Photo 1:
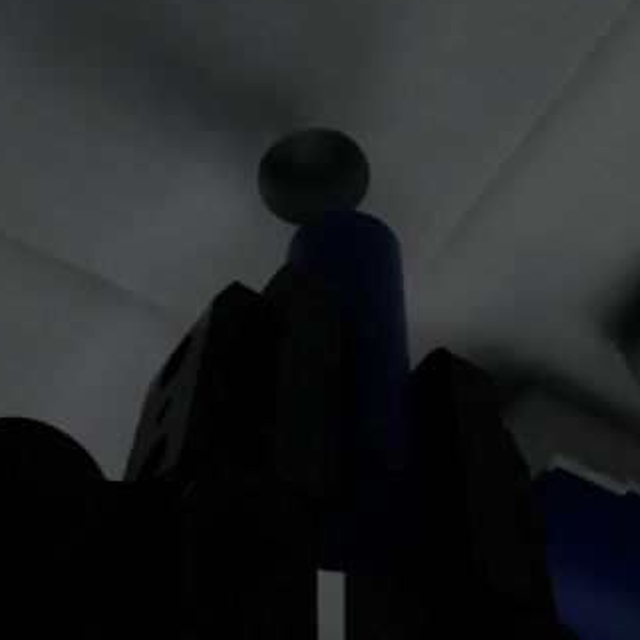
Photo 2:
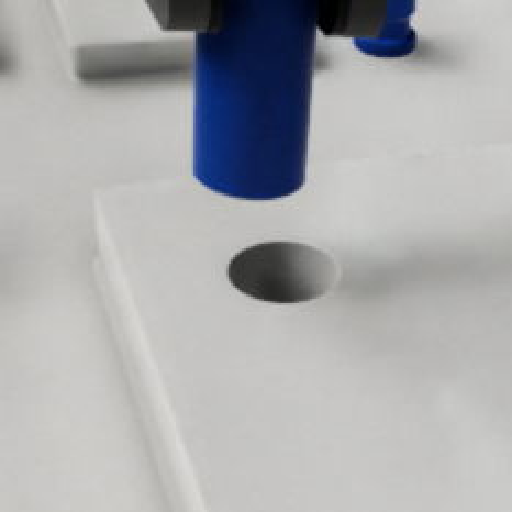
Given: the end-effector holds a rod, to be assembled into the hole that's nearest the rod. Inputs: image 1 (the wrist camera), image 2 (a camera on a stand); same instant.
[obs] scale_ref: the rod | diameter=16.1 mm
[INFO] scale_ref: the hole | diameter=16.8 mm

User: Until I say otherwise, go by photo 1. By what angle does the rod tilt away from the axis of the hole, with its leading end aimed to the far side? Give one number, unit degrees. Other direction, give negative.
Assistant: +1
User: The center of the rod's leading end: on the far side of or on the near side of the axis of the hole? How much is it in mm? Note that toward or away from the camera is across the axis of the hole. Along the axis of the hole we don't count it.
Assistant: 4.1 mm to the far side
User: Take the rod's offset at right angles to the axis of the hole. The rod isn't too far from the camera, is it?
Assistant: Yes, it is.
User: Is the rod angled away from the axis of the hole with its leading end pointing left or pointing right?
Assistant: Right
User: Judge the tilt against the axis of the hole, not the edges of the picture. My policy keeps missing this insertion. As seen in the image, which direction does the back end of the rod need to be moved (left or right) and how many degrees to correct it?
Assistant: Right, 6 degrees
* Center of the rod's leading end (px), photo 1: x=344, y=257
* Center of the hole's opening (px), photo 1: x=313, y=178
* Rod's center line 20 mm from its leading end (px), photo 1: x=343, y=344
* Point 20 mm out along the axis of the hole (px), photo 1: x=324, y=249
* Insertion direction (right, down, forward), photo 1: [-0.13, -0.45, 0.88]
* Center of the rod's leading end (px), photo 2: x=249, y=176
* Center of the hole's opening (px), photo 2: x=284, y=270
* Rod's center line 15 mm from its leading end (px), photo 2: x=254, y=78
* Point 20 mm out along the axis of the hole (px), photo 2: x=282, y=156
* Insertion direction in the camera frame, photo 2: [-0.13, 0.76, 0.64]
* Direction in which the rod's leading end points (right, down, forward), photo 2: [-0.18, 0.80, 0.57]
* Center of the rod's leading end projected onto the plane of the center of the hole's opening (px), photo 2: x=252, y=269
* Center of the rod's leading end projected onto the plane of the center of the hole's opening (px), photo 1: x=333, y=199
